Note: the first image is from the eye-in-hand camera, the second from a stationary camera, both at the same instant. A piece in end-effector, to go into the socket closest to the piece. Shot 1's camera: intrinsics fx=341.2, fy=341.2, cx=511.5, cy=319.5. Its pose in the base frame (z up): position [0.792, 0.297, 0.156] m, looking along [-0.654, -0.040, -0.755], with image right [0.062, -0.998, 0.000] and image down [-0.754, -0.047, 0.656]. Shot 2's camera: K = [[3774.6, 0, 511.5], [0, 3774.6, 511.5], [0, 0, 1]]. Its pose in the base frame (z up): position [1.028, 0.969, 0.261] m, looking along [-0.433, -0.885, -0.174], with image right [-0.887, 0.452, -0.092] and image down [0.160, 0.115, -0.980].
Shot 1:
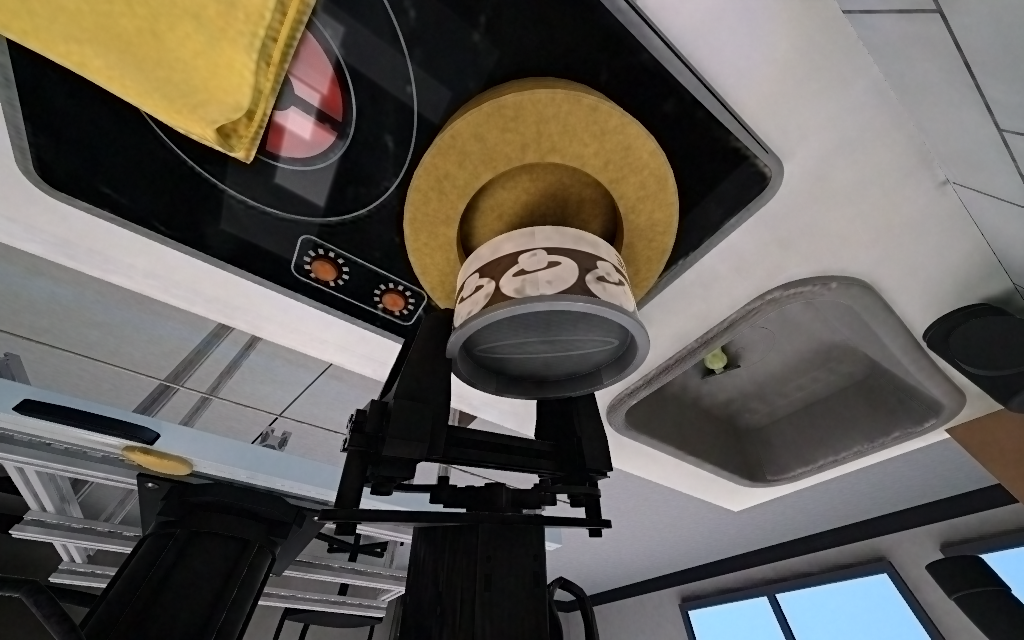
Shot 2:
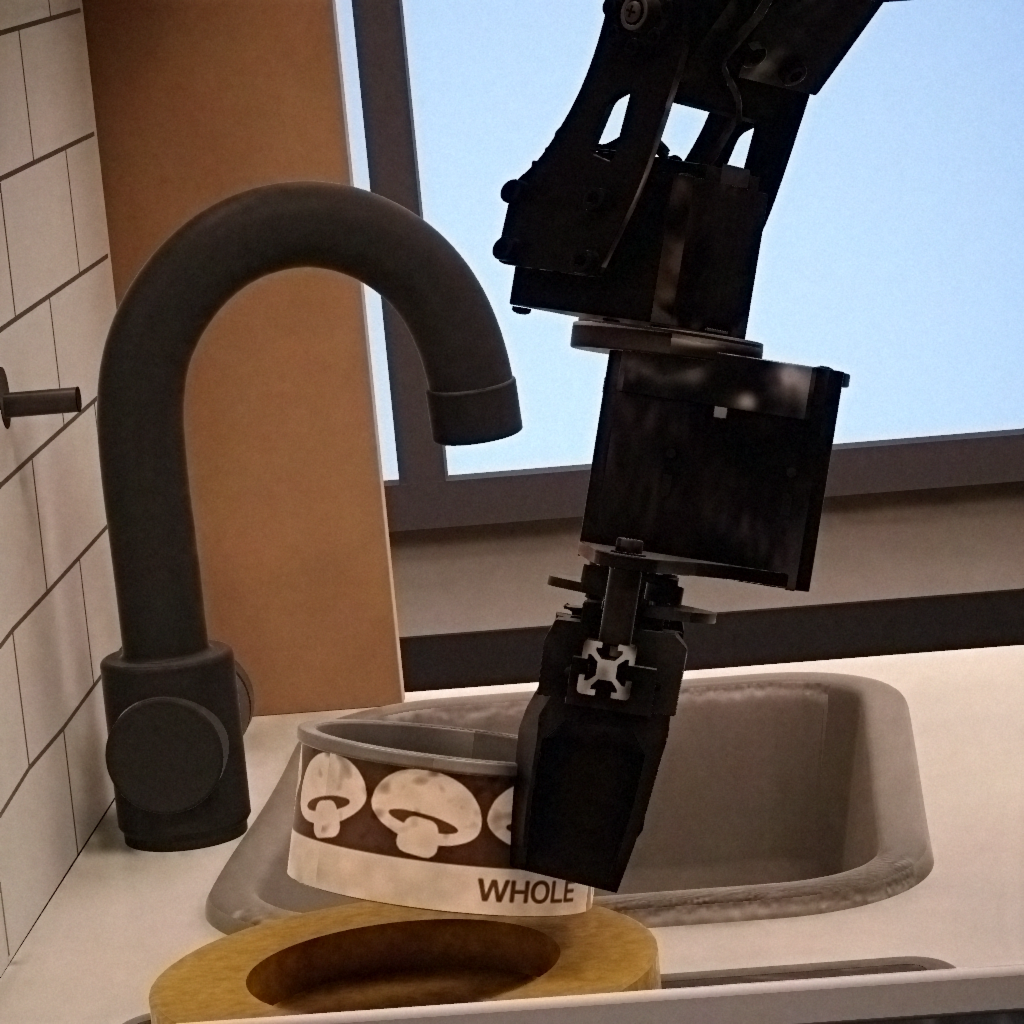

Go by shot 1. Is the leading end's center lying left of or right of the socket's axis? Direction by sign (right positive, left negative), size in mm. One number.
-1
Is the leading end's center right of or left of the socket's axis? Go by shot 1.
left
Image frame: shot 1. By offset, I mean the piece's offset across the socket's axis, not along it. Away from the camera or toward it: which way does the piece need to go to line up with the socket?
toward
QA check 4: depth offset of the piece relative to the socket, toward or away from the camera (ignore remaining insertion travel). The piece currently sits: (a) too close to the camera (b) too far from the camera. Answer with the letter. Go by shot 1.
b
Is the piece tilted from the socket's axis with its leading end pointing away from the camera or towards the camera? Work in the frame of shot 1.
towards
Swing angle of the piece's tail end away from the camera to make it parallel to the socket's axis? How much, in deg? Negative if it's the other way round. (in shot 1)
-14.1
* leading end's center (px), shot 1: (540, 291)
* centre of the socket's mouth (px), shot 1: (539, 249)
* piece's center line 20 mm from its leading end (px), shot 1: (544, 335)
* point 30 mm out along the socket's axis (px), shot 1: (544, 295)
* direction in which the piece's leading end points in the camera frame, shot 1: [-0.01, -0.82, 0.57]
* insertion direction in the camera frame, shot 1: [0.00, -0.66, 0.76]
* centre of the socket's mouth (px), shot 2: (403, 965)
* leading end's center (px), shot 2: (439, 889)
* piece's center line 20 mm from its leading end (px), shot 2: (450, 794)
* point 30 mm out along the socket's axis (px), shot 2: (388, 824)
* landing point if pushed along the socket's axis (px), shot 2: (446, 954)
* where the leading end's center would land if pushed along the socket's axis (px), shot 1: (538, 271)
